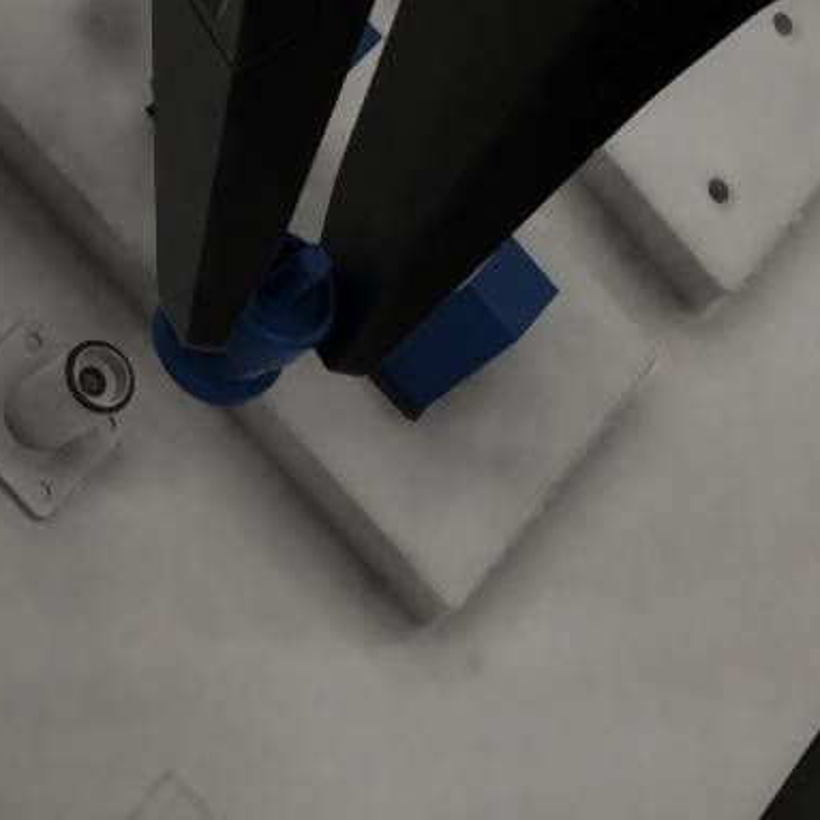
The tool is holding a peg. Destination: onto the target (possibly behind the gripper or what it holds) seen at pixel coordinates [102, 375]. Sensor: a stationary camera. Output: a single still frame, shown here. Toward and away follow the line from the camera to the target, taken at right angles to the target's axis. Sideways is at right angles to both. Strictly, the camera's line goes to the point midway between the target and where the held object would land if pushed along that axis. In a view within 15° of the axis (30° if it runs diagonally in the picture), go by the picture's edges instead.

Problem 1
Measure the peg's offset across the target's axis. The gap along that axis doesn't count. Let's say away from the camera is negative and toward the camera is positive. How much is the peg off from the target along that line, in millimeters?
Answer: +2.9 mm
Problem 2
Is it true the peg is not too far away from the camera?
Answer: Yes
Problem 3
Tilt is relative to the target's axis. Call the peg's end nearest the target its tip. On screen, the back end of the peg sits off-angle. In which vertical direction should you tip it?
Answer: Down
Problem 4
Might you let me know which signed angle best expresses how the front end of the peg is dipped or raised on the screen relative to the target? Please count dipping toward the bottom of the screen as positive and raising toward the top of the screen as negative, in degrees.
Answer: +5°
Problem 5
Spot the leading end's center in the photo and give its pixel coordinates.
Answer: (213, 343)
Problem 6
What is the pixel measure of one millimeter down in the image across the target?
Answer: 9.2
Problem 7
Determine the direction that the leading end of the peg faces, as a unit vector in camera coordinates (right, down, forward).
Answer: [-0.51, 0.35, 0.79]
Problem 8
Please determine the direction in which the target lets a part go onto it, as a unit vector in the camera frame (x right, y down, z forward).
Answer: [-0.56, 0.28, 0.78]
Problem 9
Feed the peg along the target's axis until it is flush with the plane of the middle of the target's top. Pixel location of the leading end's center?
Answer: (98, 412)
